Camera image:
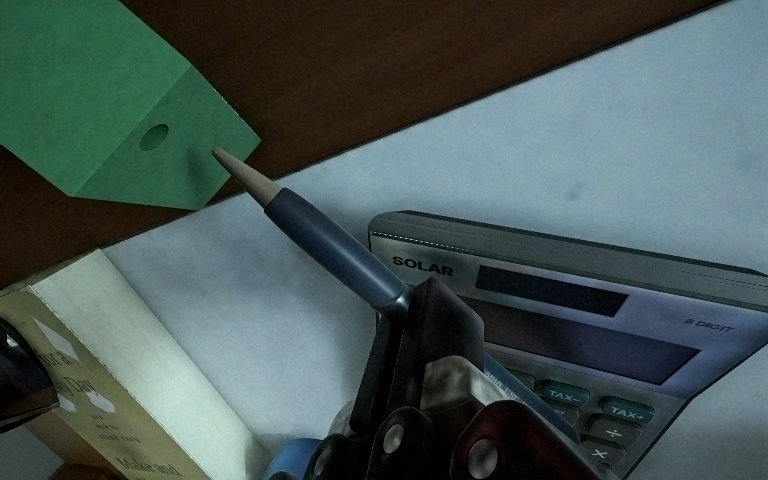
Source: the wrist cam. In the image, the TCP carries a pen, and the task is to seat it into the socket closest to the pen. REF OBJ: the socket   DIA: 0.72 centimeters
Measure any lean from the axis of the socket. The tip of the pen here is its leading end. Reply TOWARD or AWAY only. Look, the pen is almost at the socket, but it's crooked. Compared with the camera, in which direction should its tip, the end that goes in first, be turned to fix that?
AWAY

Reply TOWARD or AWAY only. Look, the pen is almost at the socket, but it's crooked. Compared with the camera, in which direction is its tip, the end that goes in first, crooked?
TOWARD

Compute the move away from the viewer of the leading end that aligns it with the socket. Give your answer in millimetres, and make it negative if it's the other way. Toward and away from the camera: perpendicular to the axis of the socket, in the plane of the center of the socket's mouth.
-3.0

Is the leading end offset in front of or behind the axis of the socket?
Behind

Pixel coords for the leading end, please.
[212, 148]

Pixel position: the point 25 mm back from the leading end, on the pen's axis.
[300, 222]

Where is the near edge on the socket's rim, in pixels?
[146, 132]

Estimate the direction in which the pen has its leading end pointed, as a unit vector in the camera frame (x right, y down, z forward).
[-0.71, -0.64, -0.29]

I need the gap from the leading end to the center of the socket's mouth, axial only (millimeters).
8.7

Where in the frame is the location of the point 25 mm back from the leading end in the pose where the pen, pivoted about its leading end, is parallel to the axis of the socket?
[301, 222]

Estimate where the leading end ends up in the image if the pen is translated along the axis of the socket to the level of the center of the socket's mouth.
[180, 121]

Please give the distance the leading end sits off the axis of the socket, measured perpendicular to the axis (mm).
6.7
